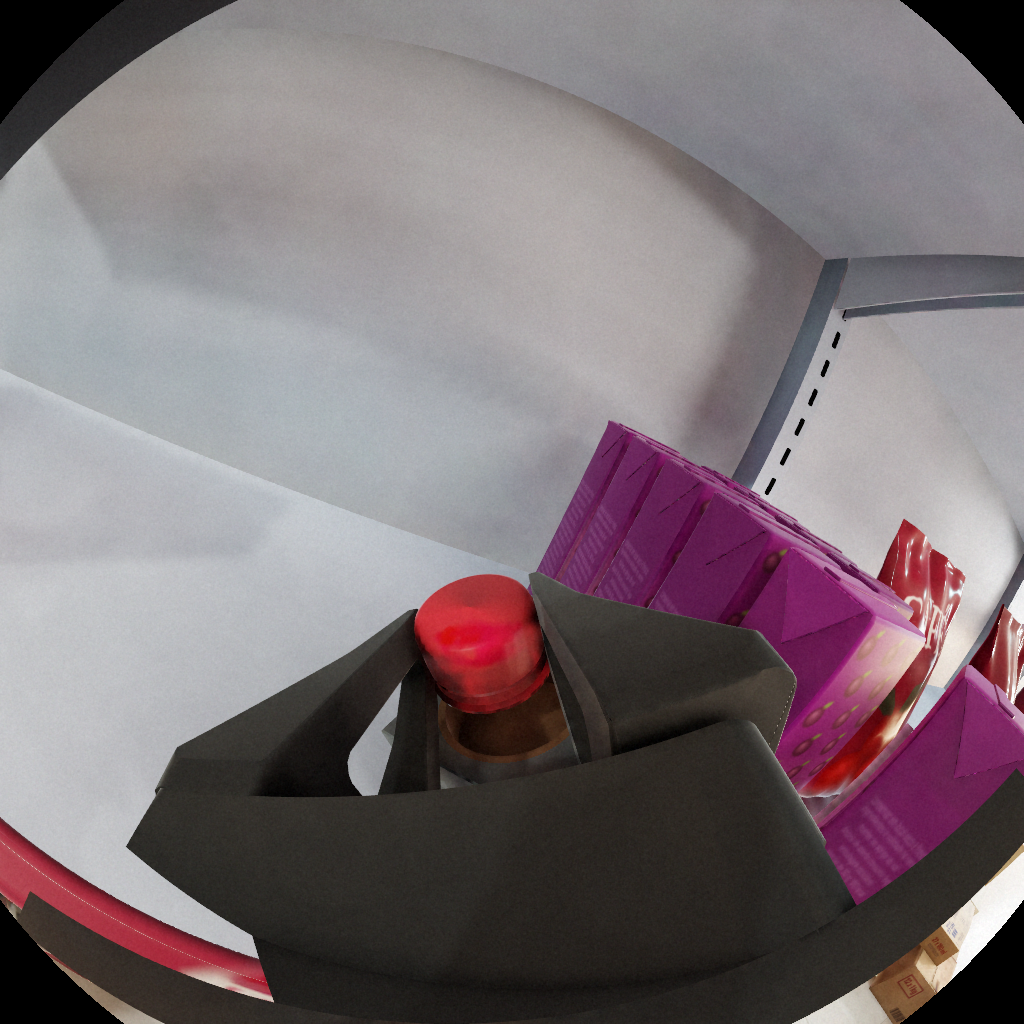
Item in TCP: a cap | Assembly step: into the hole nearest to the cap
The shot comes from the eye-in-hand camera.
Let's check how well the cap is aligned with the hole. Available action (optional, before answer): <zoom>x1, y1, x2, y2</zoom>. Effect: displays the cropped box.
<zoom>400, 510, 710, 820</zoom>
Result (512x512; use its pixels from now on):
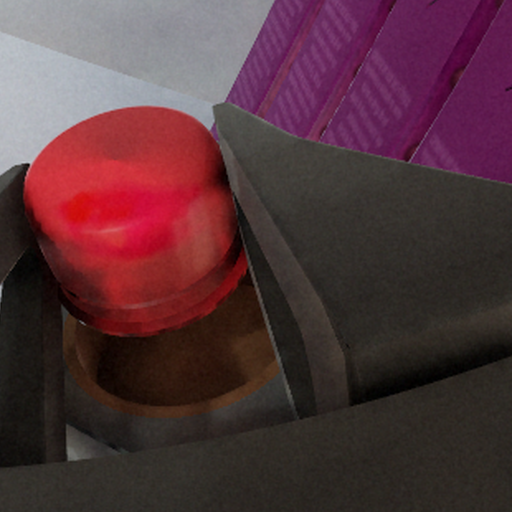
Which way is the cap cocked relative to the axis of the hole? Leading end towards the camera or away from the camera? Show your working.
If it were straight, the cap would be seen about 49° from end-on
It's seen about 45° from end-on
Its back end leans 49 - 45 = 4° towards the camera, so its leading end points away from the camera
Answer: away
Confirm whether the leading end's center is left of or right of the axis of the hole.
left
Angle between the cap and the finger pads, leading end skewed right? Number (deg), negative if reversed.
1
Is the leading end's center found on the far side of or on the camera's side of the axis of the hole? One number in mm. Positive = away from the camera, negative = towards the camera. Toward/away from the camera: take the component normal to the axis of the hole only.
2.2
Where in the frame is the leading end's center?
(152, 257)
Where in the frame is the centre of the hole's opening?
(184, 314)
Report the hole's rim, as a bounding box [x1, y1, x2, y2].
[74, 238, 298, 406]
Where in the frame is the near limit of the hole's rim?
(216, 397)
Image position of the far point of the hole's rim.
(159, 246)
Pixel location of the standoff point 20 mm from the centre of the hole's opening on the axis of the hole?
(153, 228)
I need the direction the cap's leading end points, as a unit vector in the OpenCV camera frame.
[0.22, 0.87, 0.44]
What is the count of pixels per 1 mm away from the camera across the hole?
4.1
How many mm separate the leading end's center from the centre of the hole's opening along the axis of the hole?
12.6 mm
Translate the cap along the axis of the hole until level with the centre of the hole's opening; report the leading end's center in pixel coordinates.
(171, 309)
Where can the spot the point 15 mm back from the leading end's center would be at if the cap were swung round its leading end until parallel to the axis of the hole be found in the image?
(126, 186)
